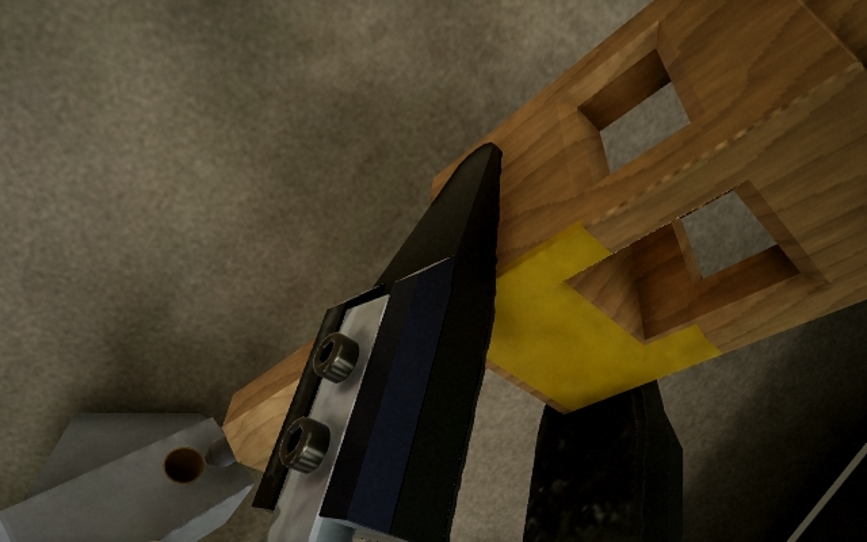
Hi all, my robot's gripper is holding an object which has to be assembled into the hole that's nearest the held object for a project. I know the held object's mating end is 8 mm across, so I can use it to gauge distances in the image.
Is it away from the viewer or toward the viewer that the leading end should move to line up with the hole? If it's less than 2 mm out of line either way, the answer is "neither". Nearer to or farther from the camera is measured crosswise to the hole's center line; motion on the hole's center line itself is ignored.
toward
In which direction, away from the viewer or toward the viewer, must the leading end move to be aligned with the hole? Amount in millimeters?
4.0 mm toward
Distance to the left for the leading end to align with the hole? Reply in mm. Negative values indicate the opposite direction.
5.7
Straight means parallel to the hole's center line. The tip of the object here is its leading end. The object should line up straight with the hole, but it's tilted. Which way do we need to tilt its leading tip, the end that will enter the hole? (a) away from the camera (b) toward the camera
b
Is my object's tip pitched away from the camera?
Yes.
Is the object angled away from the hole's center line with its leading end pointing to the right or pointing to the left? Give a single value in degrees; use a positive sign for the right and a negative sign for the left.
-14
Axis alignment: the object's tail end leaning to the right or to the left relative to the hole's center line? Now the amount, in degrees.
14° right
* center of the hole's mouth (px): (184, 465)
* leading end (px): (211, 458)
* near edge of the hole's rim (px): (174, 480)
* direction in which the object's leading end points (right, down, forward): [-0.69, 0.46, 0.56]
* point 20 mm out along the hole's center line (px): (205, 428)
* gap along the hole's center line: 2.4 mm
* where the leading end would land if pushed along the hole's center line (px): (209, 462)
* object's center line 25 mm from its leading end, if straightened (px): (240, 412)
